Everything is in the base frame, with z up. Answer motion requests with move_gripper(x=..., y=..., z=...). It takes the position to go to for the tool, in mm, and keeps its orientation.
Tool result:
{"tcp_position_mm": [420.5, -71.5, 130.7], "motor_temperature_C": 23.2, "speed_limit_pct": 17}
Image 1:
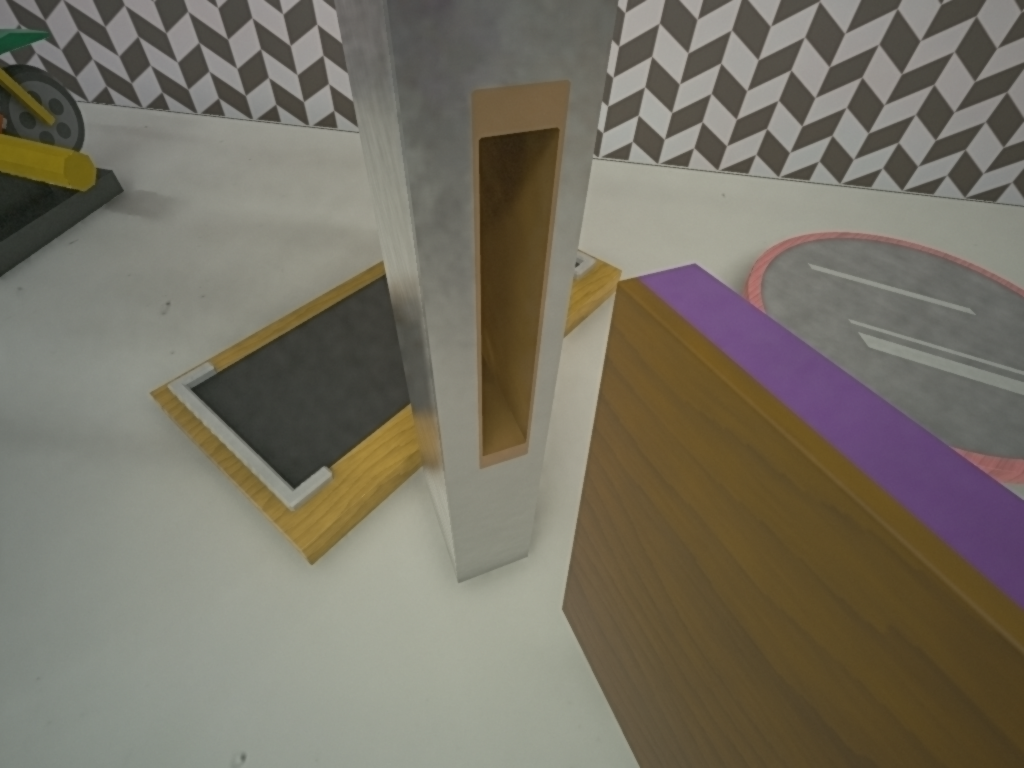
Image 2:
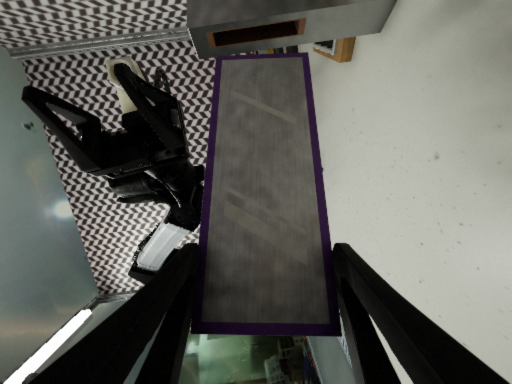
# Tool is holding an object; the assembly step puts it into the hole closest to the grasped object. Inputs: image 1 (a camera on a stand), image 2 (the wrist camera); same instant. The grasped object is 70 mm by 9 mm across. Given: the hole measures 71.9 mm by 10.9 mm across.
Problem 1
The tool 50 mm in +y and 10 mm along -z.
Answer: move_gripper(x=420.5, y=-21.5, z=120.7)
